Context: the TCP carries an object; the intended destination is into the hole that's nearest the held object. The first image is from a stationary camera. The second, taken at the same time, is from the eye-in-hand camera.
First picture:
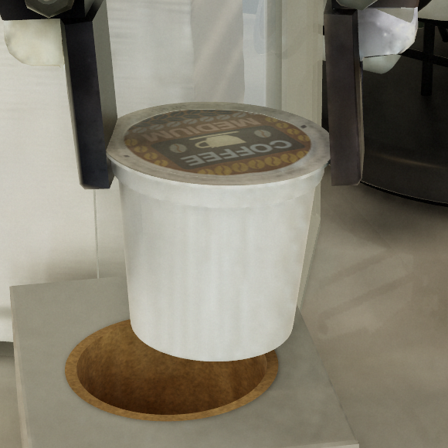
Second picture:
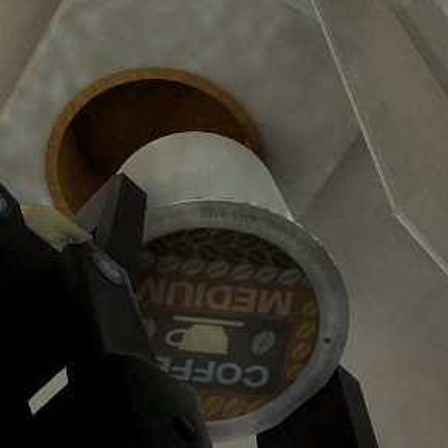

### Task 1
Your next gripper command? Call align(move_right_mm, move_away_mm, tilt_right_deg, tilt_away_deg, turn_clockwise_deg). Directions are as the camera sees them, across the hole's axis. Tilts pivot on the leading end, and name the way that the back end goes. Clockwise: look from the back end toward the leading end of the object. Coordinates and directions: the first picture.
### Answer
align(-9.2, -1.4, -3, -2, 0)
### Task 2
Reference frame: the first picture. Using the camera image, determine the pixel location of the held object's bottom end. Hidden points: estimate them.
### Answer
[211, 325]
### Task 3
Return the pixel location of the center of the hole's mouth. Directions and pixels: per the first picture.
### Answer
[171, 364]
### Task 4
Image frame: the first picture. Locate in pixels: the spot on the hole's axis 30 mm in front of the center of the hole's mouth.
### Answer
[168, 246]
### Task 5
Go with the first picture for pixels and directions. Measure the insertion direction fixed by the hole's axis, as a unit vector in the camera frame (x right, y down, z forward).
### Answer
[0.00, 0.91, 0.42]
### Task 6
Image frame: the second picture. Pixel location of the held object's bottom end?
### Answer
[192, 208]
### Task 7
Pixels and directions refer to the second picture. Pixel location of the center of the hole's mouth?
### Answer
[155, 170]
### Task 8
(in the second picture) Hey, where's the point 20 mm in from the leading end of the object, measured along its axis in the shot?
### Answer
[197, 256]
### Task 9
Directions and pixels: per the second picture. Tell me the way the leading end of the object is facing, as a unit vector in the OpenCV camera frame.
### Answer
[-0.10, -0.41, 0.91]
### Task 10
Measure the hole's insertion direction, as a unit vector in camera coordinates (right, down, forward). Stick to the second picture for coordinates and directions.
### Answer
[-0.04, -0.41, 0.91]
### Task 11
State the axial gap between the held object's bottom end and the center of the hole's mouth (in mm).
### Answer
9.1 mm
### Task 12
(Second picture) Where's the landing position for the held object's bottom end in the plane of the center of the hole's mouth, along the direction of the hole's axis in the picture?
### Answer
[192, 188]
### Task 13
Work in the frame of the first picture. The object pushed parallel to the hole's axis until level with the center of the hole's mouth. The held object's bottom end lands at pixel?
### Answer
[212, 360]
